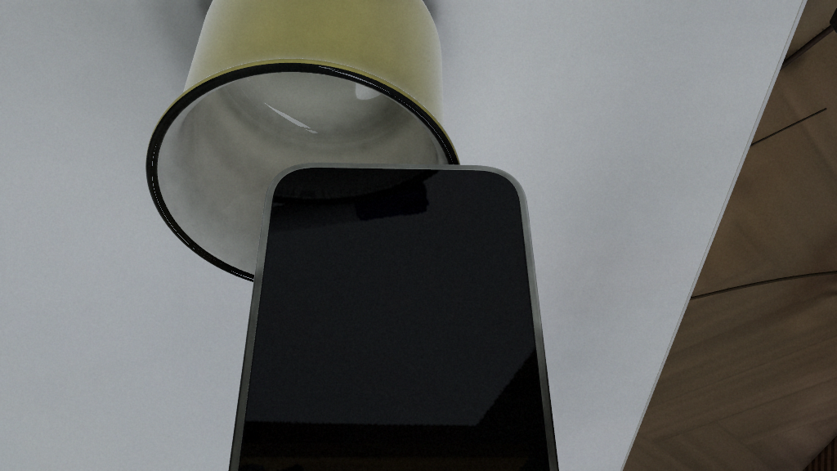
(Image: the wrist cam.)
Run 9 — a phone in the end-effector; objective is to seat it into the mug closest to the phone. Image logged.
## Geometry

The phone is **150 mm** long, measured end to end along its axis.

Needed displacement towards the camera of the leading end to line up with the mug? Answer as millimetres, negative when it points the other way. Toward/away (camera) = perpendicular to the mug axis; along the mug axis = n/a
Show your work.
Leading end at (396, 171), mug at (306, 196)
Gap along the axis ≈ 1.6 mm
Pushed straight in, it lands at (396, 167)
Its miss has a component of 34.4 px nearer to the camera
Scale that way ≈ 2.4 px/mm
Offset = 34.4 / 2.4 = 14.3 mm
Answer: -14.3

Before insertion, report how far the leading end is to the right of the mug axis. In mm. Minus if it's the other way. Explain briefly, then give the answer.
Leading end at (396, 171), mug at (306, 196)
Gap along the axis ≈ 1.6 mm
Pushed straight in, it lands at (396, 167)
Its miss has a component of 88.8 px to the right
Scale that way ≈ 3.3 px/mm
Offset = 88.8 / 3.3 = 26.9 mm
Answer: 26.9

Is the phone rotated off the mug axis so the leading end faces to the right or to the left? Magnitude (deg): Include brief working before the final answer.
Leading end at (396, 171)
50 mm back along its center line: (396, 320)
If it were straight, that would be at (396, 305)
The difference has a component of 2.0 px to the right
At about 3.9 px/mm, that's 2.0 / 3.9 = 0.5 mm
Its tail end leans asin(0.5 / 50) = 1° that way, so its leading end points to the left
Answer: 1° left

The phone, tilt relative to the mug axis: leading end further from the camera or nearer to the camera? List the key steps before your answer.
If it were straight, the phone would be seen about 42° from end-on
It's seen about 50° from end-on
Its tail end leans 50 - 42 = 8° further from the camera, so its leading end points nearer to the camera
Answer: nearer
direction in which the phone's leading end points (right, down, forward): [-0.01, -0.82, 0.57]
